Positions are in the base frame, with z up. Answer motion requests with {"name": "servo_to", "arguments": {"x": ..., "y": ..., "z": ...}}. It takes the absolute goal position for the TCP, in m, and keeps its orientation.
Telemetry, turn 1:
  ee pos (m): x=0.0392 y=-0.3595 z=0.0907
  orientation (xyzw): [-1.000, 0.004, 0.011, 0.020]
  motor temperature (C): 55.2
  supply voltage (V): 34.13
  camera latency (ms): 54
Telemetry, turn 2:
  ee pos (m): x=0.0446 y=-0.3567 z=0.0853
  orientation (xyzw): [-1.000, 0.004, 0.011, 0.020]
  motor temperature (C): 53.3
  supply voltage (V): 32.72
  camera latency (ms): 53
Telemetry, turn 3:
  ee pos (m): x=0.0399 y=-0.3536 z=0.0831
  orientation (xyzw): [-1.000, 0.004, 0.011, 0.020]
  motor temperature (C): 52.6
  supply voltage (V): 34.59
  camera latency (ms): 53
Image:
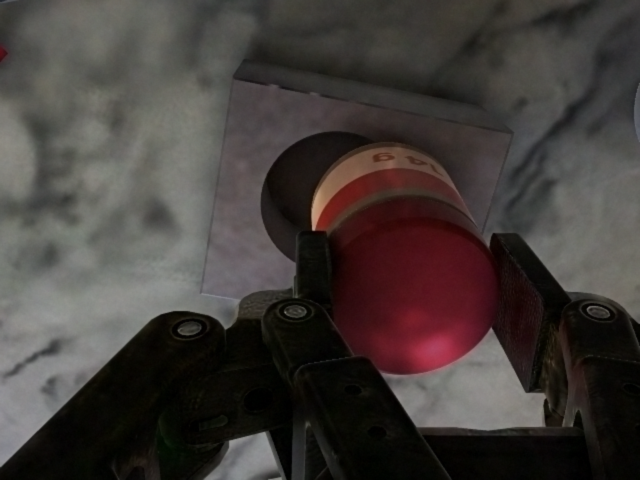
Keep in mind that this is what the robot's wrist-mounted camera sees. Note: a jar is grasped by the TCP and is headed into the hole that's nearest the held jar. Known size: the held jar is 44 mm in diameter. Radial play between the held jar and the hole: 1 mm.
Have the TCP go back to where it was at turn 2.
{"name": "servo_to", "arguments": {"x": 0.0446, "y": -0.3567, "z": 0.0853}}
